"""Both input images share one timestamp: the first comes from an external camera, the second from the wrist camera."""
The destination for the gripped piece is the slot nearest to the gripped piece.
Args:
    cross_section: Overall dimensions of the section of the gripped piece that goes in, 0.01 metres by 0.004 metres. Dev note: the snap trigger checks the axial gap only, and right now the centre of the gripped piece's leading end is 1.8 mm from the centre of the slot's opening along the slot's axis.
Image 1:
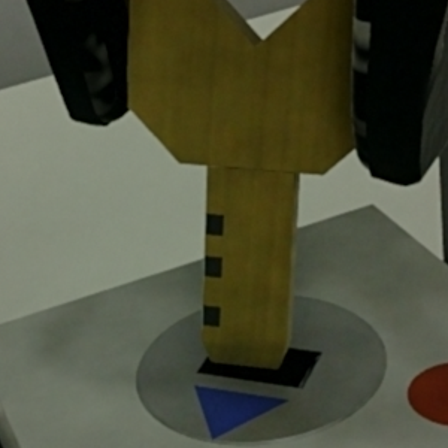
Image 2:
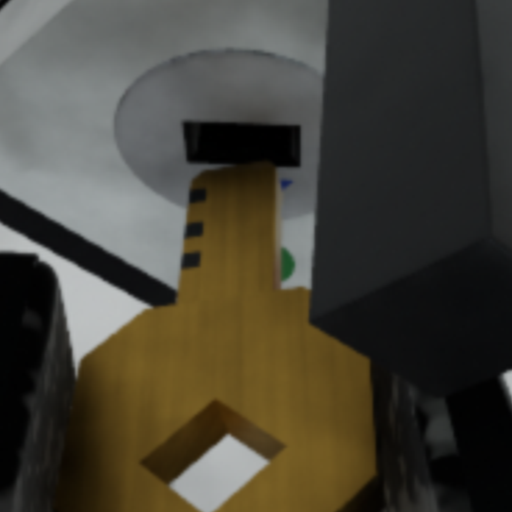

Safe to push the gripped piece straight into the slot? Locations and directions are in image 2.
Not yet. Tilt the gripped piece's tail end 15° to the far side, pivoting on its leading end. Twist it 11° clockwise, as seen from its tail end. Shift the gripped piece 3 mm to the near side. Then slide it straight in.
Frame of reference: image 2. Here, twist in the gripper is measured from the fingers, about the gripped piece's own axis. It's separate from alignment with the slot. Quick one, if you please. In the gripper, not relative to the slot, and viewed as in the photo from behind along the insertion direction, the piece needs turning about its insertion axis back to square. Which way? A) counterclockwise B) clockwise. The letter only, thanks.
B
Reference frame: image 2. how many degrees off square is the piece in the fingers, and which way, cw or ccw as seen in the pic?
15° ccw
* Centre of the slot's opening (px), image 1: [259, 362]
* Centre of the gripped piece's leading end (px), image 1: [245, 363]
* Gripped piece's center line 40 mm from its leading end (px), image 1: [260, 20]
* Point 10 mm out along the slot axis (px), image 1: [250, 292]
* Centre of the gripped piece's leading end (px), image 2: [237, 171]
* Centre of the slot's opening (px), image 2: [242, 144]
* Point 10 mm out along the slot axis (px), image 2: [234, 213]
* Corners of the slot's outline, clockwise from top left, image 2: [188, 124], [294, 129], [294, 163], [192, 159]
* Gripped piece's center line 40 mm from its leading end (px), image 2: [220, 437]
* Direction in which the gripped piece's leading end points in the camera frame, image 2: [0.03, -0.64, 0.76]
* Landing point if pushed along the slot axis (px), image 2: [238, 159]
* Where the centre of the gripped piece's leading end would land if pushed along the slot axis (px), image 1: [247, 375]
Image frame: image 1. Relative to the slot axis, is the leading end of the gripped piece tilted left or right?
Left
